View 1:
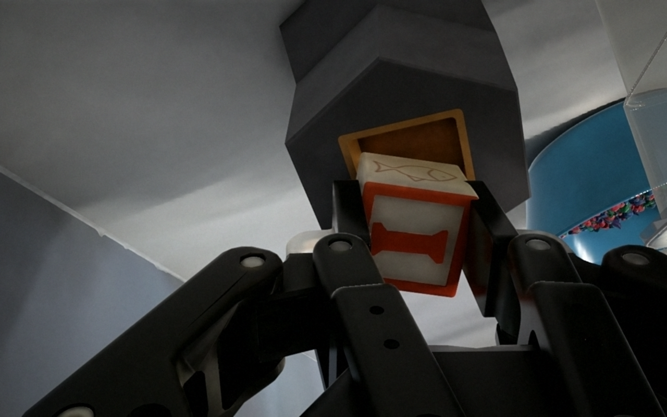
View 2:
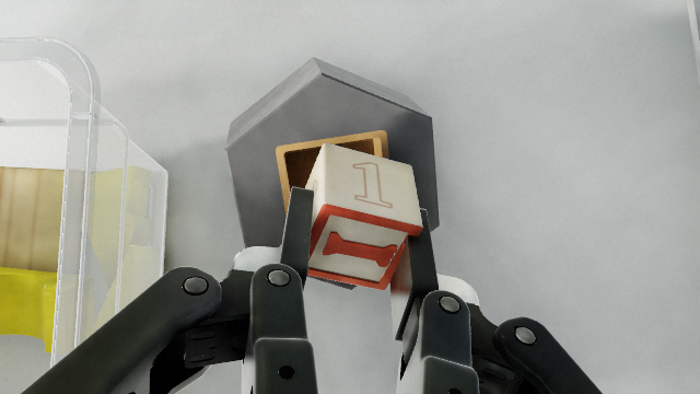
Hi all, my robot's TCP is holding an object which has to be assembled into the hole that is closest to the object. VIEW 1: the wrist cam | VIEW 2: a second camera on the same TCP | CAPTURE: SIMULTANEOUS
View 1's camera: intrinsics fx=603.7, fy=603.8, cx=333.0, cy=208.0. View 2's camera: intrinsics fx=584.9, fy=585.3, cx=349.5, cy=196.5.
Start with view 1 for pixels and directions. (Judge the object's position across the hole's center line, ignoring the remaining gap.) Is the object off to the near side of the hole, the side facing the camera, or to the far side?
far
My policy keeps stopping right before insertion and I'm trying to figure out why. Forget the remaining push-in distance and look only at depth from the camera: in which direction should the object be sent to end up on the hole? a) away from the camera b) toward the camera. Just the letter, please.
b
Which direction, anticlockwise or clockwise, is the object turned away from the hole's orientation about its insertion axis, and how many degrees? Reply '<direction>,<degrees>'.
clockwise,24.6
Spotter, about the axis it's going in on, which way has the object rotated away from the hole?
Clockwise
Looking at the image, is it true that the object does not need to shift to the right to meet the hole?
No
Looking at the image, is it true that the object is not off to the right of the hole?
Yes
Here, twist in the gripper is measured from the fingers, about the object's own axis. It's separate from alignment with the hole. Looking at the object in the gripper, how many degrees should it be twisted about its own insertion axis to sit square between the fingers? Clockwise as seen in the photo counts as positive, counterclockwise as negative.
-7.4°
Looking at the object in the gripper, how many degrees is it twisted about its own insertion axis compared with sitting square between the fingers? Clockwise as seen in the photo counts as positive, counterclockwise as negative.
7.4°
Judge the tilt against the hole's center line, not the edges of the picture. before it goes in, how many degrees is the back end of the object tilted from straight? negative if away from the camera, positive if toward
+20.5°
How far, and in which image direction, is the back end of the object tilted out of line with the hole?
4.5° to the right
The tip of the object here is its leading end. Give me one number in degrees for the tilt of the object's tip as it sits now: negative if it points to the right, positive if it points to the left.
+4.5°
